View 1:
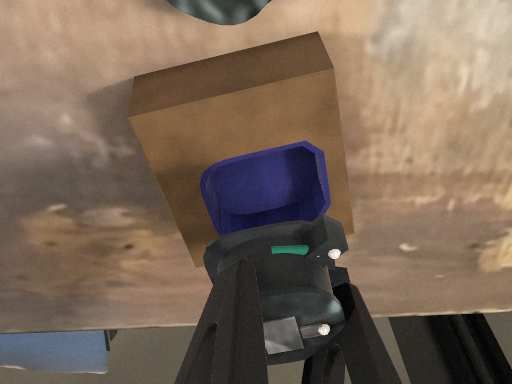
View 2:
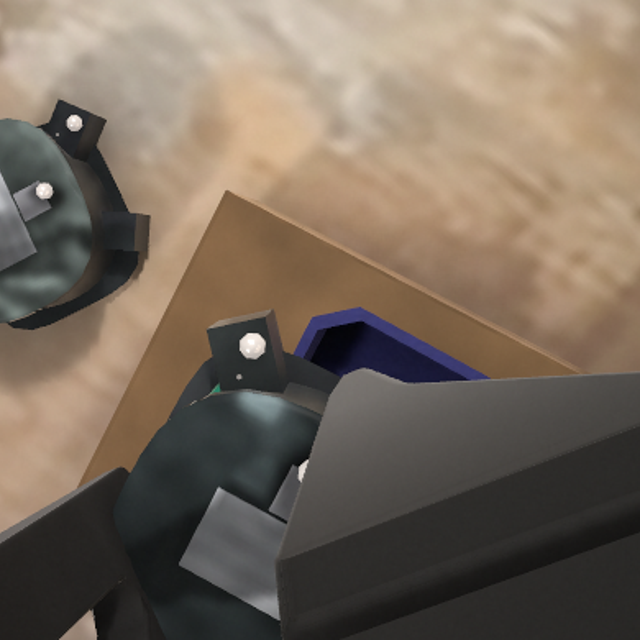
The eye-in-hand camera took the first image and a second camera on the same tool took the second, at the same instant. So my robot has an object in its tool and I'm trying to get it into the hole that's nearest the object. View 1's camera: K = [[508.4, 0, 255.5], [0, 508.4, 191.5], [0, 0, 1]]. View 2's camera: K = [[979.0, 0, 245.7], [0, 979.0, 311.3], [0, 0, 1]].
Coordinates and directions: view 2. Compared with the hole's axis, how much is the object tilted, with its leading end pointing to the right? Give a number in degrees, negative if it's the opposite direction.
-4
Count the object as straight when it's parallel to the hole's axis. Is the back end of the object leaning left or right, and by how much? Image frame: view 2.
Right, 4°
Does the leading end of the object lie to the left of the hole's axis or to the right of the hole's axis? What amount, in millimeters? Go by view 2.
Left, 7.1 mm
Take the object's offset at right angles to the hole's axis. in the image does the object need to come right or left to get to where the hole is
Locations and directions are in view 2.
right
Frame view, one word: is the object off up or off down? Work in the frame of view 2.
up
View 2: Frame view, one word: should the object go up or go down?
down
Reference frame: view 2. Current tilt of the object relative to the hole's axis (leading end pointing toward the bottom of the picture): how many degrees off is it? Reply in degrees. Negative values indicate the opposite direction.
-4
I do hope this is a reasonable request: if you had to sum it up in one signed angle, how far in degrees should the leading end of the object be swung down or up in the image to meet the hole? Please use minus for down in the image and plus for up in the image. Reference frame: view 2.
-4°
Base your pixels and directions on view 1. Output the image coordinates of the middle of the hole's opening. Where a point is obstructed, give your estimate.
[268, 198]
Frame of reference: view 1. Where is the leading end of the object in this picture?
[277, 264]
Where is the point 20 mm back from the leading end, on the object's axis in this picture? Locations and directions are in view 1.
[286, 330]
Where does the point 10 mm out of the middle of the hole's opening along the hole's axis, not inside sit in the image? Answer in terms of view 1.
[271, 218]
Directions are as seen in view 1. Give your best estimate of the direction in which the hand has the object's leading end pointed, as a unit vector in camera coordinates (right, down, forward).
[-0.09, -0.72, 0.69]
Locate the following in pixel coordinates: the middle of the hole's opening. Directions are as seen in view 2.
[377, 466]
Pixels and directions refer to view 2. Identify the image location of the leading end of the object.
[295, 490]
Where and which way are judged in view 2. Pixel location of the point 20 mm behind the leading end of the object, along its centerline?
[277, 546]
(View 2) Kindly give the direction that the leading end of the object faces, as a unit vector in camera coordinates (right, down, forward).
[0.15, -0.11, 0.98]
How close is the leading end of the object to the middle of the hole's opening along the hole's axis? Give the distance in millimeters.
36.6 mm
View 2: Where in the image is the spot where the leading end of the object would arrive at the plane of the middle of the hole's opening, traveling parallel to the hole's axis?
[332, 440]
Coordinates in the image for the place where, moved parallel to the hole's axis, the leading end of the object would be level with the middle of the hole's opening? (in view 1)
[263, 180]
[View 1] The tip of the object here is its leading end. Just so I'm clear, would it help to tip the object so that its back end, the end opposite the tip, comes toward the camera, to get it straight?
Yes
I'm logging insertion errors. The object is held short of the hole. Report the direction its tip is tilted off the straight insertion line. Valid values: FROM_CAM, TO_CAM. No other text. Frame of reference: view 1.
TO_CAM
